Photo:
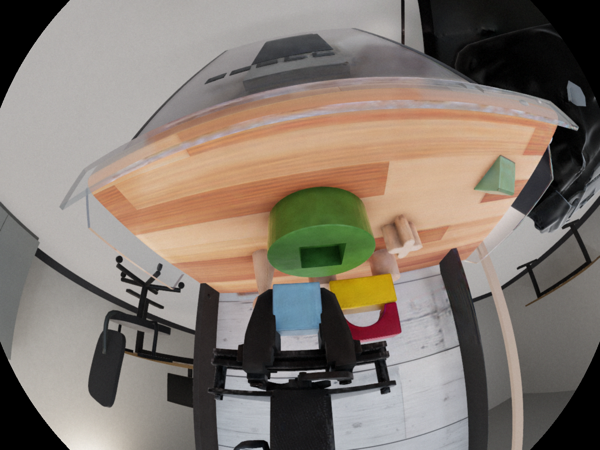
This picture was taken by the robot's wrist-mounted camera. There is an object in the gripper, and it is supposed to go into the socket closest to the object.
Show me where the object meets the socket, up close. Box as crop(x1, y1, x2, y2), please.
crop(210, 200, 390, 380)
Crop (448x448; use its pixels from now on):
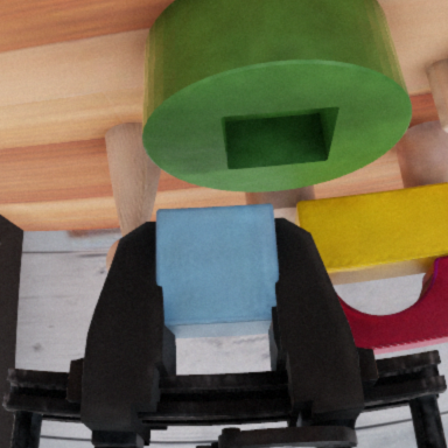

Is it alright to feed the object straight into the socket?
Not yet. Shift the object 19 mm right. Then push it straight in.

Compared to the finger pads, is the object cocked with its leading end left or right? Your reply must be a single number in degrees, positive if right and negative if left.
0

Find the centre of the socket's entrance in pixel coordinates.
(279, 141)

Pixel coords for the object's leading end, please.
(217, 225)

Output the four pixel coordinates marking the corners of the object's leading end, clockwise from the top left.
(155, 207), (273, 201), (268, 238), (170, 243)

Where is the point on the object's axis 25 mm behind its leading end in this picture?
(221, 316)

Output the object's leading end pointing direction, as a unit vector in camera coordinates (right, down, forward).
[-0.04, -0.81, 0.58]

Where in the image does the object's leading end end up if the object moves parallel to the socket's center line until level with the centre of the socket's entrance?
(212, 147)
